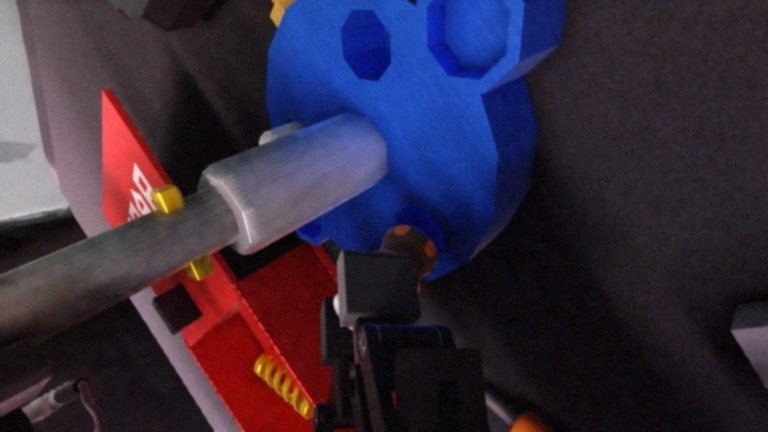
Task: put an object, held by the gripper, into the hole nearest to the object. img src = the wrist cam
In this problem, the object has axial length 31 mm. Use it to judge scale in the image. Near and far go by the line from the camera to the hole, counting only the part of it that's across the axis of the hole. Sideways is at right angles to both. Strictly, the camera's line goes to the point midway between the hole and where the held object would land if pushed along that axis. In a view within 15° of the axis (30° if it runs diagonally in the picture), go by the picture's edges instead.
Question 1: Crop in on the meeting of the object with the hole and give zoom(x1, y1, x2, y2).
zoom(360, 170, 490, 300)
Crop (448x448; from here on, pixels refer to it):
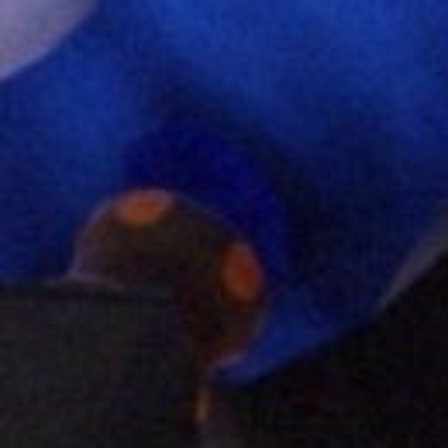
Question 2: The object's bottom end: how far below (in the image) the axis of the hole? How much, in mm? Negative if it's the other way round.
2.6
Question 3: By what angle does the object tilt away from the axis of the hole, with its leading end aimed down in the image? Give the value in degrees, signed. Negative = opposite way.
-13
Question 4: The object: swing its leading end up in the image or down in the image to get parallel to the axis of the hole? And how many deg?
Down, 13 degrees
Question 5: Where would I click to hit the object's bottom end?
[184, 261]
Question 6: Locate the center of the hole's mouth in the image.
[201, 213]
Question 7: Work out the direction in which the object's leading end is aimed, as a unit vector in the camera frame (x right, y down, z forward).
[0.49, -0.57, 0.65]
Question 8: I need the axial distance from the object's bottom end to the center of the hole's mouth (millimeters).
6.3 mm
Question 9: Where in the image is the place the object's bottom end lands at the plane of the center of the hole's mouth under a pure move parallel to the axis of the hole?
[225, 230]
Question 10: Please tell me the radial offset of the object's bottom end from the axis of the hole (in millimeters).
2.8 mm
